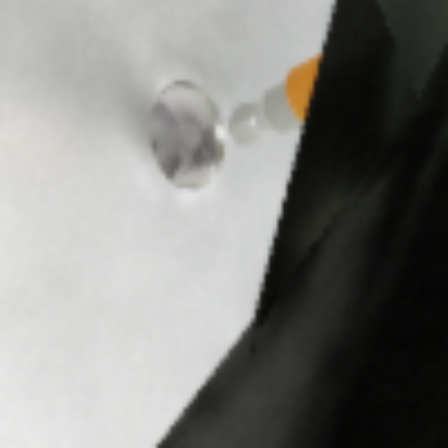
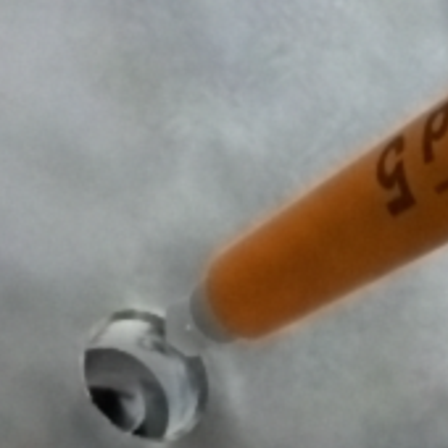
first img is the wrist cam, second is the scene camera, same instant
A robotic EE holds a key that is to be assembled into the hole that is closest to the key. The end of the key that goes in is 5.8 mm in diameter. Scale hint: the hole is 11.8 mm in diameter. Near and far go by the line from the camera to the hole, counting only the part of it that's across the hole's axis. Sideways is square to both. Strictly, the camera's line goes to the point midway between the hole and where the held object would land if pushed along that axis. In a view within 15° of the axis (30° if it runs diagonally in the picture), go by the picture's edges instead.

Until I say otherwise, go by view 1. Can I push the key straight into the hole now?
No. Swing the key's back end 12 degrees toward the bottom of the picture, pivoting on its leading end. Then slide it straight in.
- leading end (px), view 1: [239, 130]
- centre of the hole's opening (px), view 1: [187, 135]
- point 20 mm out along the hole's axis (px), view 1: [317, 110]
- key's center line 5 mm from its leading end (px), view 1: [269, 115]
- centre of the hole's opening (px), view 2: [145, 375]
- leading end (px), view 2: [184, 330]
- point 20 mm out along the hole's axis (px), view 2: [261, 269]
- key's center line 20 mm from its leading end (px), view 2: [306, 257]
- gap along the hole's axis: 7.8 mm
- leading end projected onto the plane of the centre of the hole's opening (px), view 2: [143, 368]
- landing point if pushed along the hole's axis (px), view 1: [190, 140]

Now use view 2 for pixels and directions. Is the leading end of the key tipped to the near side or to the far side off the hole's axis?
far side

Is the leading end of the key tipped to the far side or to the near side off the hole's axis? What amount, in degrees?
10 degrees to the far side
